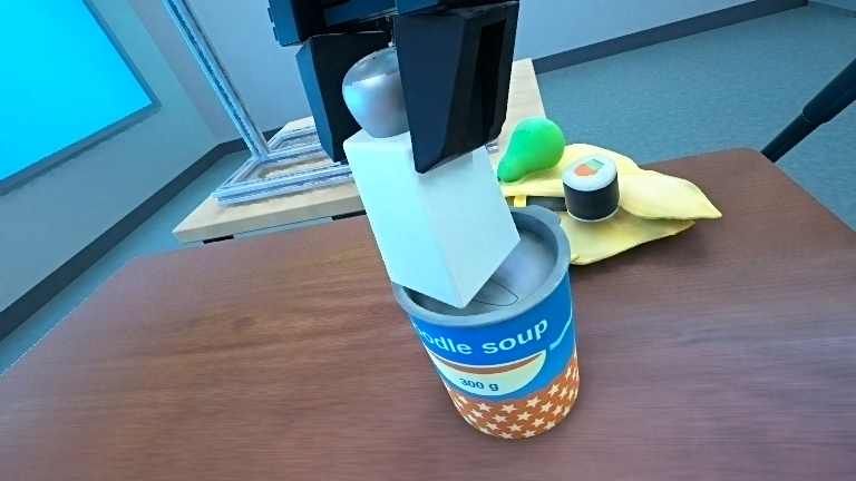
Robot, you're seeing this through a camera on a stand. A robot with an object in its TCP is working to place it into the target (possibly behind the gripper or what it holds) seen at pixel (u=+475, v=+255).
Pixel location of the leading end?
(455, 261)
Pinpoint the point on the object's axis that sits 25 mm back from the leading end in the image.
(434, 205)
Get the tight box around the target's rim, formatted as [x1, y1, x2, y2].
[401, 210, 556, 314]
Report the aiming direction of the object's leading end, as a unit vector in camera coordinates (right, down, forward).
[0.31, 0.77, 0.56]
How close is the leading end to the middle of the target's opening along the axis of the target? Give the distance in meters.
0.0023 m
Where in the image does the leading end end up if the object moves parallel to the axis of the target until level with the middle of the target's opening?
(456, 266)
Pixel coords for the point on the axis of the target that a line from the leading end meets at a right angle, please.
(474, 250)
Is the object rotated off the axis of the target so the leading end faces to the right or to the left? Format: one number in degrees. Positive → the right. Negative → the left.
1.4
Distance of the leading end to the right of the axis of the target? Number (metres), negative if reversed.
-0.0078
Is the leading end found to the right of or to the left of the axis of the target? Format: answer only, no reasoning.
left
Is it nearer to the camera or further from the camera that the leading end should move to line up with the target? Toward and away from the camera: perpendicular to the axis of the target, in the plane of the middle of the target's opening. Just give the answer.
further
